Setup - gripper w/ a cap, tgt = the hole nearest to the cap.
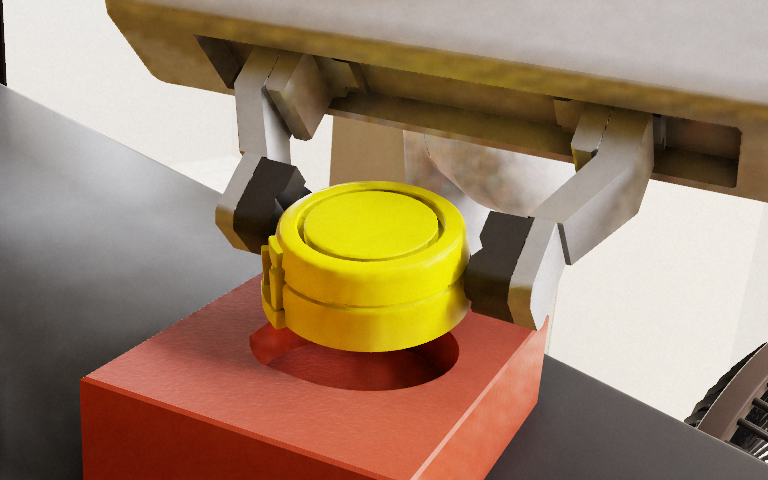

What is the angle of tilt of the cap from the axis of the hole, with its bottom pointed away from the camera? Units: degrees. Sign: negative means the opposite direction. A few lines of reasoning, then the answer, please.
If it were straight, the cap would be seen about 66° from end-on
It's seen about 56° from end-on
Its top leans 66 - 56 = 10° toward the camera, so its bottom points away from the camera
=> 10
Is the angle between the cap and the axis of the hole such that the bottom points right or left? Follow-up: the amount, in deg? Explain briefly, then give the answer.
Bottom at (367, 294)
10 mm back along its center line: (366, 256)
If it were straight, that would be at (370, 252)
The difference has a component of 3.8 px left
At about 4.63 px/mm, that's 3.8 / 4.63 = 0.8 mm
Its top leans asin(0.8 / 10) = 5° that way, so its bottom points right
=> right, 5°
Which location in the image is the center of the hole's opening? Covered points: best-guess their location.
(354, 342)
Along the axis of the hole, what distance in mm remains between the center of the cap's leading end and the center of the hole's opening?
12.0 mm
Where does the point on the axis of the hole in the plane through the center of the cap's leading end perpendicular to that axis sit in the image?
(358, 293)
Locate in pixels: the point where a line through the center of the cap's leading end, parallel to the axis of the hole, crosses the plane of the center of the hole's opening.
(363, 343)
